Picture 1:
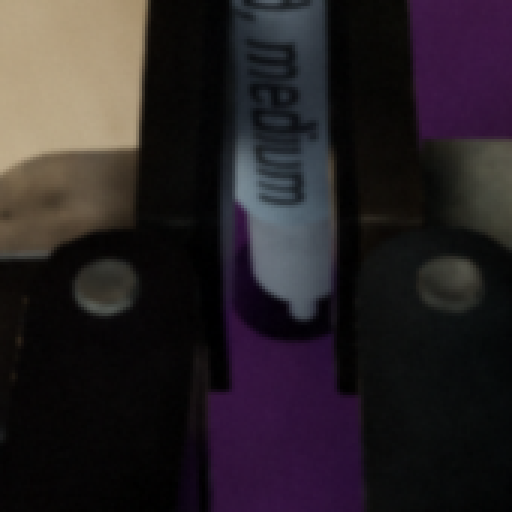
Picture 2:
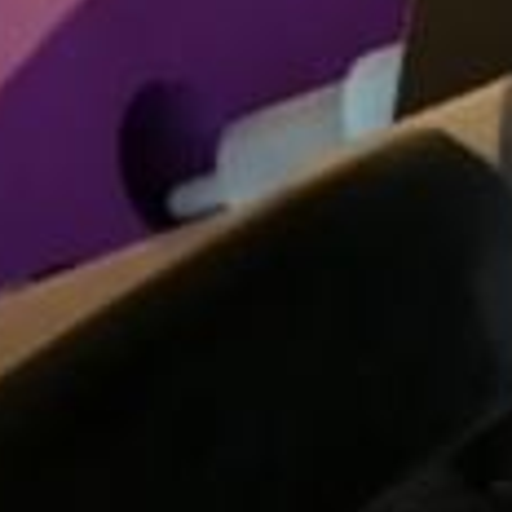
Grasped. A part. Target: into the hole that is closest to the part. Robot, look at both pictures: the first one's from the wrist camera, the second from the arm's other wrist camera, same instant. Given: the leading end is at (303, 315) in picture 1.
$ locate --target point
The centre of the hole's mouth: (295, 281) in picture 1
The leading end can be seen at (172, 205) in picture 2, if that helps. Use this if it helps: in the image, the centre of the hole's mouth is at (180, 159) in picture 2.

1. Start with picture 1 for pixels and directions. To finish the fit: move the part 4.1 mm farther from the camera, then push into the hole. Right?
No. Swing the part's rear end 3° closer to the camera, pivoting on its leading end. Then make that move, and push it straight in.
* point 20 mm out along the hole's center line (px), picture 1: (281, 168)
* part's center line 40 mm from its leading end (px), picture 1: (286, 49)
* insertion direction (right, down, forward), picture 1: [0.14, 0.61, 0.78]
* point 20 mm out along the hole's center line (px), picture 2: (361, 100)
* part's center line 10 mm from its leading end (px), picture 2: (266, 172)
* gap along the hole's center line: 0.2 mm
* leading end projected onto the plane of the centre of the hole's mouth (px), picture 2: (170, 205)
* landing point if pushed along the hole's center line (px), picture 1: (304, 316)
